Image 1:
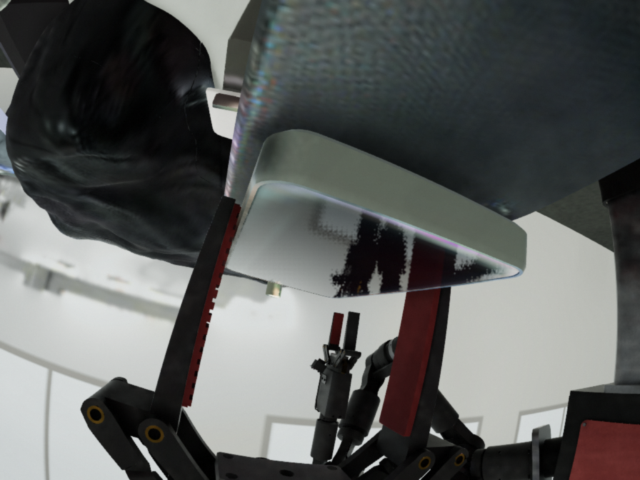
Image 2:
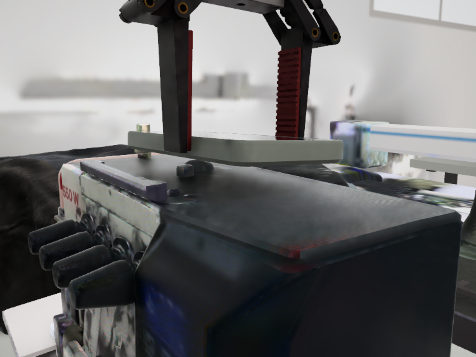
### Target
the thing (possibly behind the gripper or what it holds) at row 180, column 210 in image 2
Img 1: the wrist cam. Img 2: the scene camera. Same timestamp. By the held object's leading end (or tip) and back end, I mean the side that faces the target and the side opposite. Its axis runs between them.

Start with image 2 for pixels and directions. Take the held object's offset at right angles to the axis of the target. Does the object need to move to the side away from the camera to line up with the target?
No
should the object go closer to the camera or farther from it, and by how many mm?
closer to the camera, 9.3 mm
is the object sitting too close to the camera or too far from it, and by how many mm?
too far from the camera, 9.3 mm
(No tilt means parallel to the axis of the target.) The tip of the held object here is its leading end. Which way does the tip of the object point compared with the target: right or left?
Left
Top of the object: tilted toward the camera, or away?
Away
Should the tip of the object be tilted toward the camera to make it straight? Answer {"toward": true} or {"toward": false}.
{"toward": false}
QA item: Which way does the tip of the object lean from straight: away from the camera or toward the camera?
The tip leans 4° toward the camera.
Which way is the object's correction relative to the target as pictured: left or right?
Left
